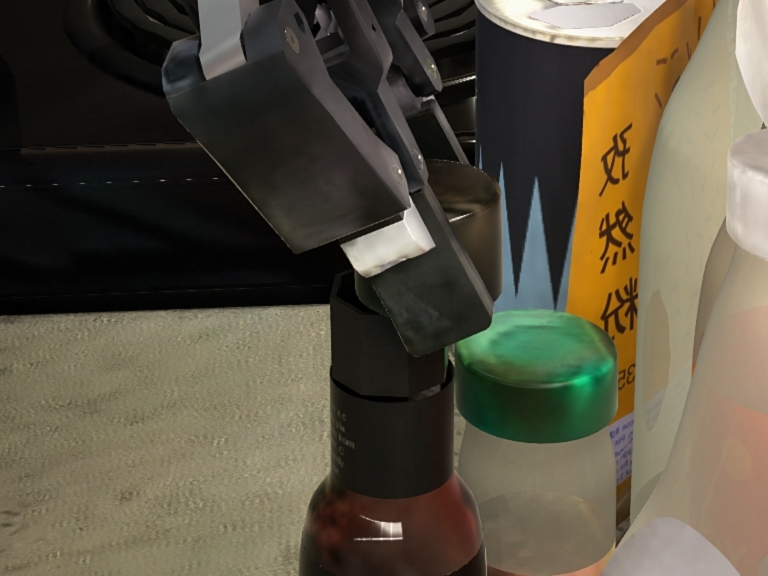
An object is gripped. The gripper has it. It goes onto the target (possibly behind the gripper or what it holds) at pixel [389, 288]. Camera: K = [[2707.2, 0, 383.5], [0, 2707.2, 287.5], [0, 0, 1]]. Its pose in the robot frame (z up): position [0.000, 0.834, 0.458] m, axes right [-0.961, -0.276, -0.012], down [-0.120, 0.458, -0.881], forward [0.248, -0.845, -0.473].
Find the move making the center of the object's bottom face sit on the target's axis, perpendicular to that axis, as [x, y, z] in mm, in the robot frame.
[11.2, -5.5, 0.0]
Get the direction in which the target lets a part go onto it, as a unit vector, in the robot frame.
[0.00, 0.00, -1.00]
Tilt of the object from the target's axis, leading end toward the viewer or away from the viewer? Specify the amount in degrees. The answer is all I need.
0°
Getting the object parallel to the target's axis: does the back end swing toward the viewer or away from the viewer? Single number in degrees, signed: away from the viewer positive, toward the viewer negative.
0
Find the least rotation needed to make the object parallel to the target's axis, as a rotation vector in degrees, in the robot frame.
[0, -1, 0]
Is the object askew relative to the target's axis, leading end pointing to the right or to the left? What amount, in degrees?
1° right
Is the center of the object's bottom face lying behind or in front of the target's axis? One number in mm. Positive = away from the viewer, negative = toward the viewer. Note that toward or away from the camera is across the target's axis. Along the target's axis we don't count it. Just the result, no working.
-8.3
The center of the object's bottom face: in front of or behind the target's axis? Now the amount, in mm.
8.3 mm in front
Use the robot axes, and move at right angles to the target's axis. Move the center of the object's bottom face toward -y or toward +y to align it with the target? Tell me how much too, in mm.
5.5 mm -y
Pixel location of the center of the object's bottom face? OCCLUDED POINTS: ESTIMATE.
x=429, y=287
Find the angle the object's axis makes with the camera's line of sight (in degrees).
62
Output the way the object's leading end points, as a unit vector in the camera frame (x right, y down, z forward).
[0.03, 0.88, 0.47]
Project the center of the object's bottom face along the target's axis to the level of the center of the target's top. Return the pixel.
x=429, y=304
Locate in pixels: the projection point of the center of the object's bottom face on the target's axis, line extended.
x=389, y=270
